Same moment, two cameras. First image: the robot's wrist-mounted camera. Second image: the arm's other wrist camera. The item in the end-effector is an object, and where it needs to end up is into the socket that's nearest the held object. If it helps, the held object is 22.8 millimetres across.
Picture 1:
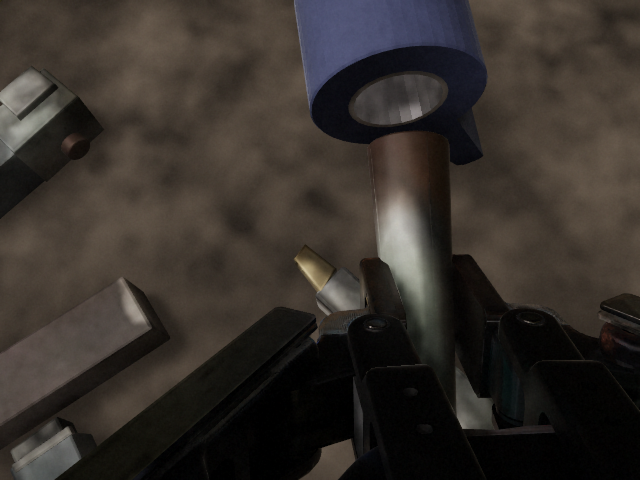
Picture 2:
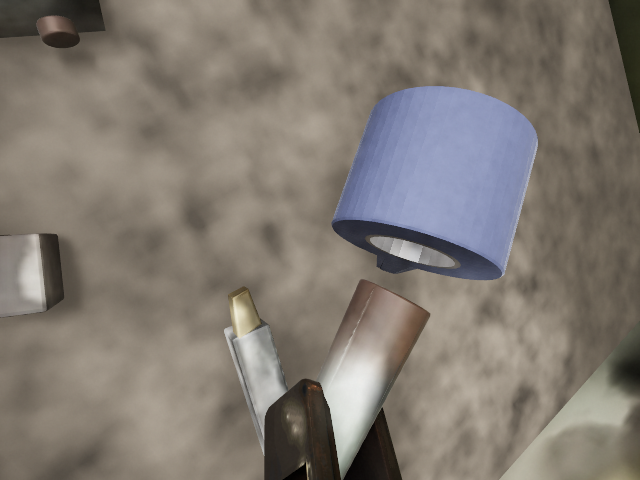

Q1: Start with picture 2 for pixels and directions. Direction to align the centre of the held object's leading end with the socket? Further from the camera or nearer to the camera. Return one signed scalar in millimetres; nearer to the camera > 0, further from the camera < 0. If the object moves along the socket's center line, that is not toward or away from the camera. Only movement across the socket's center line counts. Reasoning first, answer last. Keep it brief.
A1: Picture 2: leading end at (394, 295), socket at (410, 252)
Picture 1: leading end at (407, 146), socket at (398, 101)
Let g be the gap along the axis, d the offset away from picture 2's camera, and s the offset to the right in picture 2
s ≈ -0.7 mm
In picture 2 it looks 13.6 mm out along the axis: 0.98 g + 0.21 d = 13.6
In picture 1 it looks 0.1 mm across the axis (right is positive): 0.49 d + 0.87 s = 0.1
Solving: g = 13.6 mm, d = 1.4 mm
So: 1.4

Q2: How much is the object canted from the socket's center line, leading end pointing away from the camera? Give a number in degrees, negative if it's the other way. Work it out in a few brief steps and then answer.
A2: Leading end at (394, 295)
30 mm back along its center line: (348, 389)
If it were straight, that would be at (363, 397)
The difference has a component of 0.3 px further from the camera
At about 0.74 px/mm, that's 0.3 / 0.74 = 0.4 mm
Its tail end leans asin(0.4 / 30) = 1° that way, so its leading end points nearer to the camera
So: -1

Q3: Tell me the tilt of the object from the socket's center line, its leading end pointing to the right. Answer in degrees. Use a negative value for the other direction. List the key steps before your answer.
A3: Leading end at (394, 295)
30 mm back along its center line: (348, 389)
If it were straight, that would be at (363, 397)
The difference has a component of 16.2 px to the left
At about 3.62 px/mm, that's 16.2 / 3.62 = 4.5 mm
Its tail end leans asin(4.5 / 30) = 9° that way, so its leading end points to the right
So: 9
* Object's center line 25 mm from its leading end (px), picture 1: (413, 233)
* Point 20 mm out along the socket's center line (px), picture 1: (410, 164)
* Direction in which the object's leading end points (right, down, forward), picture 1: [-0.03, -0.97, 0.23]
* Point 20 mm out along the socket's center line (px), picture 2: (390, 317)
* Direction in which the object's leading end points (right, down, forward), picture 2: [0.46, -0.88, 0.11]
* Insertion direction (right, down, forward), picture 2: [0.33, -0.93, 0.16]
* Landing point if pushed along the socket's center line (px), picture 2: (408, 252)
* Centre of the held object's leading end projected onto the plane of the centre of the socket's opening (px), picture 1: (399, 103)
